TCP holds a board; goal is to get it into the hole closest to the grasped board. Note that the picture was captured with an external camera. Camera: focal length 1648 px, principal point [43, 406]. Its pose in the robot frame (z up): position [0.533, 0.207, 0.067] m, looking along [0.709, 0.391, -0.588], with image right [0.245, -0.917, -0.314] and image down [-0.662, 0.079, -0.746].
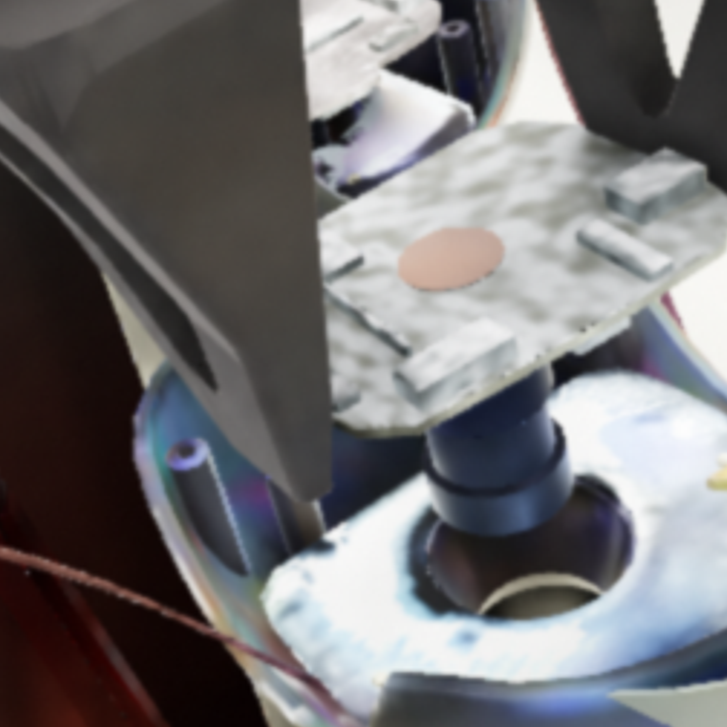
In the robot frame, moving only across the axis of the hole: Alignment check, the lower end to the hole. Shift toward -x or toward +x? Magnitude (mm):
-x, 2.7 mm
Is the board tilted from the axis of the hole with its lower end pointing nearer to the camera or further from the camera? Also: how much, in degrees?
nearer, 1°
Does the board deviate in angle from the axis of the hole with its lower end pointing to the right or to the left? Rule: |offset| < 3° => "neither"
neither
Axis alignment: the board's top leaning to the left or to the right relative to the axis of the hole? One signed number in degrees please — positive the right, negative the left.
-1
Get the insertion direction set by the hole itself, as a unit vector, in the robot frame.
[0.00, 0.00, -1.00]
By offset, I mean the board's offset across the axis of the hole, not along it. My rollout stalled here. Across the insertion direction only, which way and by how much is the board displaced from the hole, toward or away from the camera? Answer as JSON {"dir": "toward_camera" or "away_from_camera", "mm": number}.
{"dir": "away_from_camera", "mm": 3.0}
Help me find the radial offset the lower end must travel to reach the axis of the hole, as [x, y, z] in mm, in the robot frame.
[-2.7, -2.3, 0.0]
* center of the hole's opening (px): [528, 542]
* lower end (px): [501, 489]
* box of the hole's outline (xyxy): [425, 471, 636, 618]
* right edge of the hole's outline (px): [635, 523]
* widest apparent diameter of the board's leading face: 143 px
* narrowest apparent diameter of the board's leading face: 93 px
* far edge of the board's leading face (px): [492, 444]
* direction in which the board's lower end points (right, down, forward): [0.32, 0.75, 0.57]
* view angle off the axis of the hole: 45°
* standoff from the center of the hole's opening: 6.2 mm
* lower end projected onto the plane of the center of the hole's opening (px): [509, 526]
